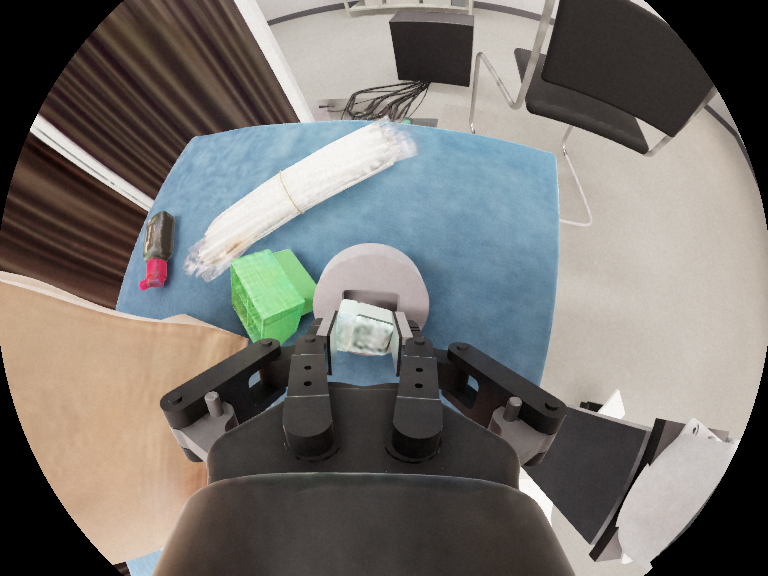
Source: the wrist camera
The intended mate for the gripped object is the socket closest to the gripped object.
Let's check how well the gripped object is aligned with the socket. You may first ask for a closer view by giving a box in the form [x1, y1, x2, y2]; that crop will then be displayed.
[300, 260, 410, 370]
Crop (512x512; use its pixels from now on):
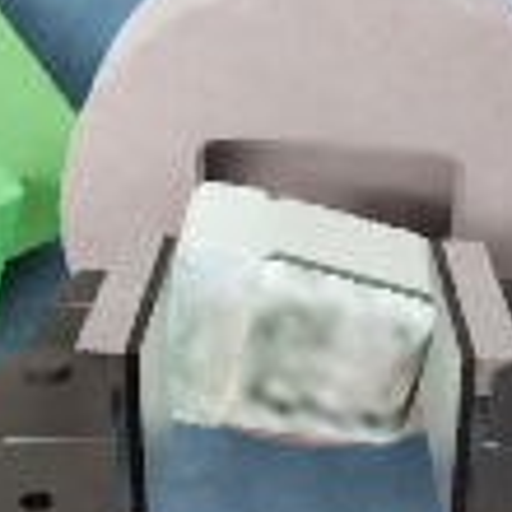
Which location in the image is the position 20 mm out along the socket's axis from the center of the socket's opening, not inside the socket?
(330, 311)
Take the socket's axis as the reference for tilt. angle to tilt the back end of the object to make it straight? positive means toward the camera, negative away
-3.9°
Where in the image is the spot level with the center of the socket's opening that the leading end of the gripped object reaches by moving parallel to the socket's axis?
(300, 235)
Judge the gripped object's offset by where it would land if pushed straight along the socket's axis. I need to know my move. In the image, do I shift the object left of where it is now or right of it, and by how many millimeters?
Right of it, 4 mm
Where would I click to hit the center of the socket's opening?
(330, 234)
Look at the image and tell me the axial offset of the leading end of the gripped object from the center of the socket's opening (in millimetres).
12 mm
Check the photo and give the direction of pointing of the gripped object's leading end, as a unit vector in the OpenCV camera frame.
[-0.05, -0.36, 0.93]
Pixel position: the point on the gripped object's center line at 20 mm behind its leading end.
(296, 359)
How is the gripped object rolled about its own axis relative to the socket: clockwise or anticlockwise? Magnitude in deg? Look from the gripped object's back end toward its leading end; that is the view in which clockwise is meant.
Clockwise, 12.0°
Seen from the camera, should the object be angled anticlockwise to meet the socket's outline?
Yes
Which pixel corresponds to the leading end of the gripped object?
(298, 281)
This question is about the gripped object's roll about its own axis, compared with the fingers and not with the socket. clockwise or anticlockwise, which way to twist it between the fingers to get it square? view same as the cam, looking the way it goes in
anticlockwise
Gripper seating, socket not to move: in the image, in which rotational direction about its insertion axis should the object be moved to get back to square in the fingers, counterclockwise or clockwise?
Counterclockwise
